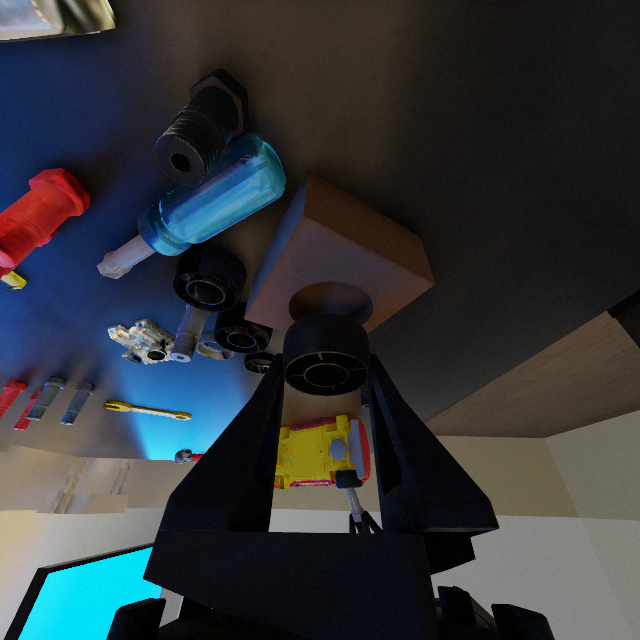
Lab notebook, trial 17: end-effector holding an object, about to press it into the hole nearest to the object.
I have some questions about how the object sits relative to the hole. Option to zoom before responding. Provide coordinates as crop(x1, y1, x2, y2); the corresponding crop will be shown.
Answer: crop(240, 260, 410, 430)
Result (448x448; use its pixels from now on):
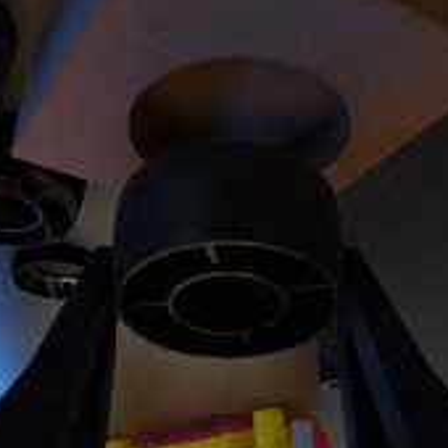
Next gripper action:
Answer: Swing the object's tail end 7° to the far side, pivoting on its leading end. Move the object 2 mm right and 7 mm to the near side. Then push it straight in.
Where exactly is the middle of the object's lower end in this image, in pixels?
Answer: (226, 213)
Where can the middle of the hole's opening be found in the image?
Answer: (238, 134)
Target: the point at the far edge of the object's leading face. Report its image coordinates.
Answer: (227, 273)
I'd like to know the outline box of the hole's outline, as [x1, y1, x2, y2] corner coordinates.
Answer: [128, 56, 350, 193]
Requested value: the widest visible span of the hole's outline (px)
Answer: 223
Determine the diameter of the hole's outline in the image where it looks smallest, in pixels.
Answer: 137
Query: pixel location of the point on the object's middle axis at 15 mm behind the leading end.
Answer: (227, 272)
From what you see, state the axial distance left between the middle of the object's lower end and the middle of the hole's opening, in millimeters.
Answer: 16
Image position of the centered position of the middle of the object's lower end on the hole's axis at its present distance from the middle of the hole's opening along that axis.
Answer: (238, 196)
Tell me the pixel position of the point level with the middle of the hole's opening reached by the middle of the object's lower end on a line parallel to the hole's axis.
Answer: (227, 151)
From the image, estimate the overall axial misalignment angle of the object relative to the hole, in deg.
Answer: 7
